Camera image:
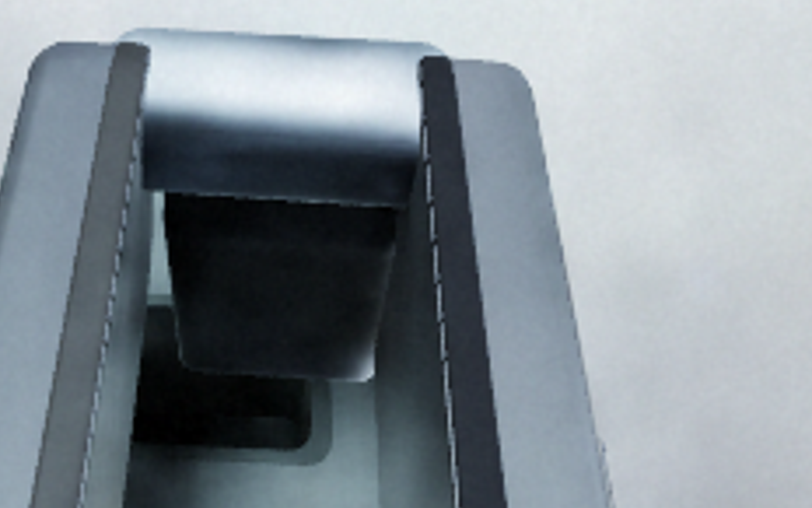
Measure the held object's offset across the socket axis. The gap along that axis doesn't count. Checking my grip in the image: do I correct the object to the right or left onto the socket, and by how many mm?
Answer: Left, 5.2 mm
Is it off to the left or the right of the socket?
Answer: right
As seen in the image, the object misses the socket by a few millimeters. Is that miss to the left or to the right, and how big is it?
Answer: To the right, 5.2 mm
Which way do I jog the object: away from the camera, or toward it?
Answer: toward
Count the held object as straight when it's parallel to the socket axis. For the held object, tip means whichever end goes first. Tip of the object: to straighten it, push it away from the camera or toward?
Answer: Toward
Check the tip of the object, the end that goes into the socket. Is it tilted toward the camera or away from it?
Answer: Away from it
